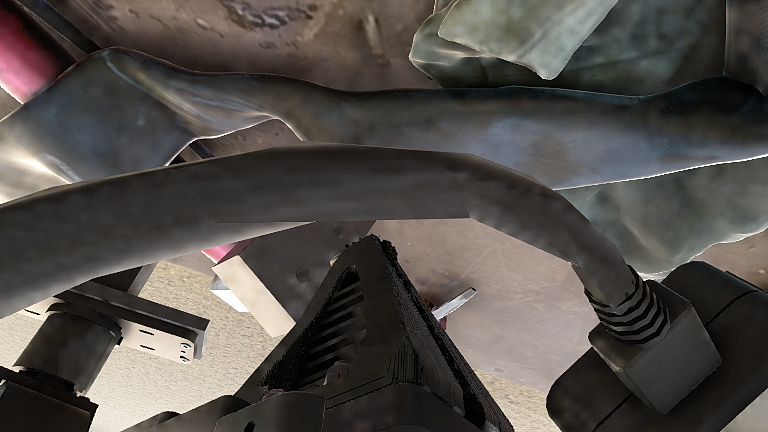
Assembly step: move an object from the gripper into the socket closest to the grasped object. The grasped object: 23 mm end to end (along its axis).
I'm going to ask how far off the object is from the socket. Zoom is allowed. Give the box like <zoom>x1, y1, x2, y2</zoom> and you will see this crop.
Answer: <zoom>270, 230, 370, 330</zoom>
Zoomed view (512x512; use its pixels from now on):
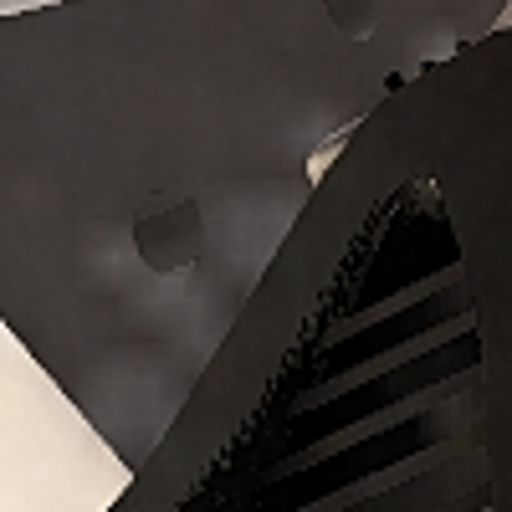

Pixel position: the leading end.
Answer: (324, 168)

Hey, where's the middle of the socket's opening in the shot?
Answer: (170, 230)

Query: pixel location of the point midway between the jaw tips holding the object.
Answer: (490, 91)

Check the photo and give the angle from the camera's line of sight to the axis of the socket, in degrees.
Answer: 43°

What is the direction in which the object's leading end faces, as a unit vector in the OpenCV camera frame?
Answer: [-0.73, 0.32, 0.60]

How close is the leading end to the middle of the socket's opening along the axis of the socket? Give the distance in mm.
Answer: 20.4 mm

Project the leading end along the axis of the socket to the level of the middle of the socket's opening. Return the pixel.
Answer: (152, 237)

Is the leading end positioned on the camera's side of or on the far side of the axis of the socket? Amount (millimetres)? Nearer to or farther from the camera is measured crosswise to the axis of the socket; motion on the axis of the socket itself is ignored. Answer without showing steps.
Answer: camera's side, 2.1 mm

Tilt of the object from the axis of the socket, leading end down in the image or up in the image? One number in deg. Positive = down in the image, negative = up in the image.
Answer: 0

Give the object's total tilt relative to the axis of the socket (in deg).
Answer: 2°
